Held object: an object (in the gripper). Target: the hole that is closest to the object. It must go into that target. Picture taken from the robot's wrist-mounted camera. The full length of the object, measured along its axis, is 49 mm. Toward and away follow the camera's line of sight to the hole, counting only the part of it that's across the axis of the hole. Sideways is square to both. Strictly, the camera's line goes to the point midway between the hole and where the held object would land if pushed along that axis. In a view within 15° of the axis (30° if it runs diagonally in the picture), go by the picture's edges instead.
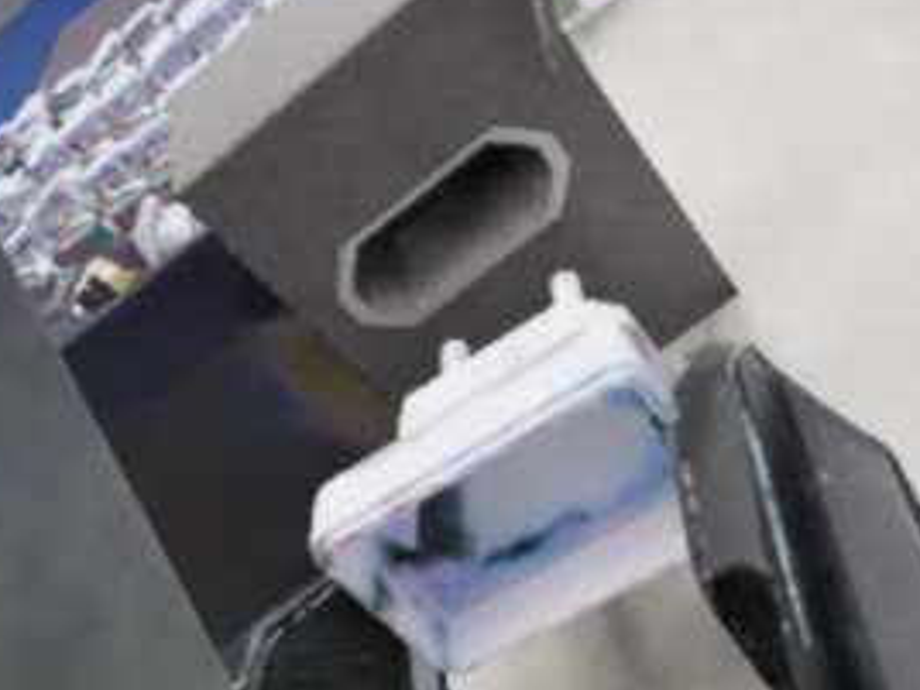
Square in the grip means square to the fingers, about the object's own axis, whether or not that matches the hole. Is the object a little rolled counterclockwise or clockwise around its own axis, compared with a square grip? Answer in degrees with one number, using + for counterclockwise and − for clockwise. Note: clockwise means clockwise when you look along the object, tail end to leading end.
1
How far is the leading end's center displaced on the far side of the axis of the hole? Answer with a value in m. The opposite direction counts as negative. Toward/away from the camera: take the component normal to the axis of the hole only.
0.0030
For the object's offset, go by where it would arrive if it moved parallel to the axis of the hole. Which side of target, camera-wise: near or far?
Far.
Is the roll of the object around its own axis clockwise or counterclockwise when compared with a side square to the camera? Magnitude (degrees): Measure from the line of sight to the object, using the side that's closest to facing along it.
Counterclockwise, 30 deg
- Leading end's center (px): (508,311)
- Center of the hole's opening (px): (452,231)
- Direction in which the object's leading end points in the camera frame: [-0.05, -0.61, 0.79]
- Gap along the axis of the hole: 0.0237 m
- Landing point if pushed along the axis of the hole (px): (474,239)
